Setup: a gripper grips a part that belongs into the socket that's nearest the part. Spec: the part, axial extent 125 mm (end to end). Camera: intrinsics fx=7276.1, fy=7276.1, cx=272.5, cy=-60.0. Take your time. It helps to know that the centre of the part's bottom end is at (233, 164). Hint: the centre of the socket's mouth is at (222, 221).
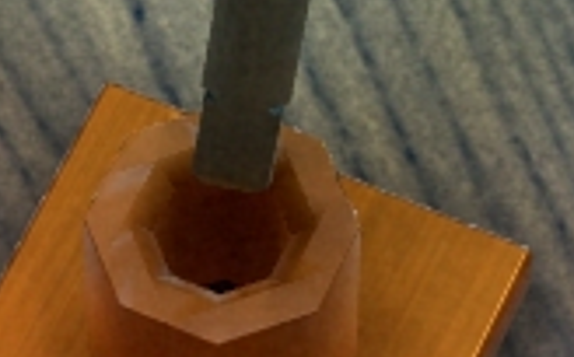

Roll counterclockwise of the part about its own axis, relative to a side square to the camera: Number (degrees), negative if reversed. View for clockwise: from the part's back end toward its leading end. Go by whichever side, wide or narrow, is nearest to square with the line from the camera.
-1

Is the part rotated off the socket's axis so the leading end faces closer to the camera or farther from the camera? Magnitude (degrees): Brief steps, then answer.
If it were straight, the part would be seen about 29° from end-on
It's seen about 34° from end-on
Its back end leans 34 - 29 = 5° farther from the camera, so its leading end points closer to the camera
So: Closer, 5°

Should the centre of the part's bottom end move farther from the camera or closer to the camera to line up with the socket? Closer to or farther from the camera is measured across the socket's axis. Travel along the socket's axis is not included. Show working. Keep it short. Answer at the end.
Leading end at (233, 164), socket at (222, 221)
Gap along the axis ≈ 9.5 mm
Pushed straight in, it lands at (233, 210)
Its miss has a component of 11.0 px farther from the camera
Scale that way ≈ 8.69 px/mm
Offset = 11.0 / 8.69 = 1.3 mm
So: Closer

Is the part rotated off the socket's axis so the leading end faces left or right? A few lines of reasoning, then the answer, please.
Leading end at (233, 164)
20 mm back along its center line: (253, 51)
If it were straight, that would be at (234, 65)
The difference has a component of 19.3 px right
At about 10.24 px/mm, that's 19.3 / 10.24 = 1.9 mm
Its back end leans asin(1.9 / 20) = 5° that way, so its leading end points left
So: Left

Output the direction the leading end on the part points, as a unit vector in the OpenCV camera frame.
[-0.10, 0.58, 0.81]

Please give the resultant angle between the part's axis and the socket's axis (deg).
7°
